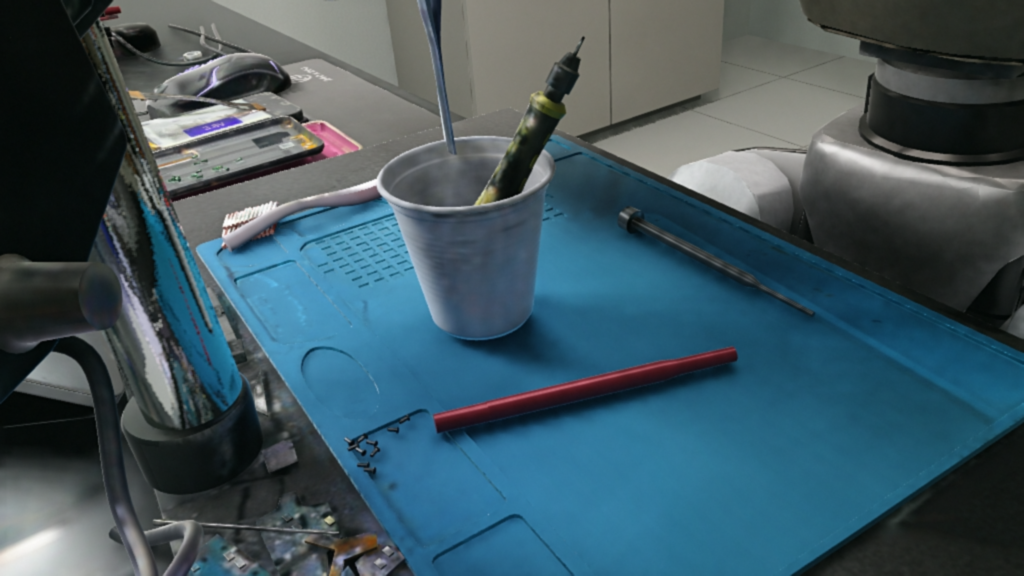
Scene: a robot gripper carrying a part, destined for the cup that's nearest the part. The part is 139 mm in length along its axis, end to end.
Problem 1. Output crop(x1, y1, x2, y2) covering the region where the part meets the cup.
crop(250, 40, 590, 380)
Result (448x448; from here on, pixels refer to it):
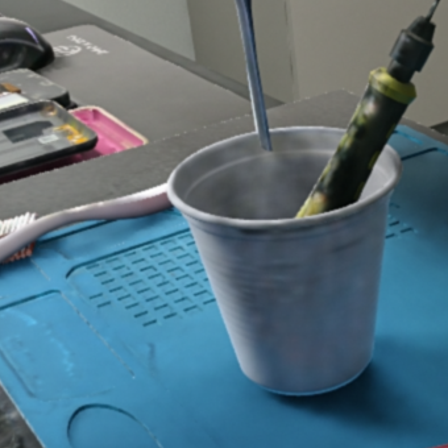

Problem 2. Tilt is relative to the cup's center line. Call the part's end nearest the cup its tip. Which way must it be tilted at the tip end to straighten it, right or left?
left

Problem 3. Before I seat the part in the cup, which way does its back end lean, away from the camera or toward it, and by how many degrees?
Away from the camera, by 4 degrees.

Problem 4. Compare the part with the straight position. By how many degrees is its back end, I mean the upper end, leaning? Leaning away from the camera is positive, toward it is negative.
+4°

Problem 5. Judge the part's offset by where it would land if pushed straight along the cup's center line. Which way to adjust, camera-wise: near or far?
Far.

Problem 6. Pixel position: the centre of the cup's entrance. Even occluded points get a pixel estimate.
(284,170)

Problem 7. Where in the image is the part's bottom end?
(265,147)

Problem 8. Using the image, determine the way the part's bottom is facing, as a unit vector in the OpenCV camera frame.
[0.11, 0.88, 0.47]

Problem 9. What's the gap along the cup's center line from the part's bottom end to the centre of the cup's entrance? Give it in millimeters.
12.2 mm

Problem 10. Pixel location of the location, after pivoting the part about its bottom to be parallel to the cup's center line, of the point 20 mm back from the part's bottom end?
(256,78)

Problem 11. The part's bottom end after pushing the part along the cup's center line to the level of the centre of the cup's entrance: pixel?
(270,187)
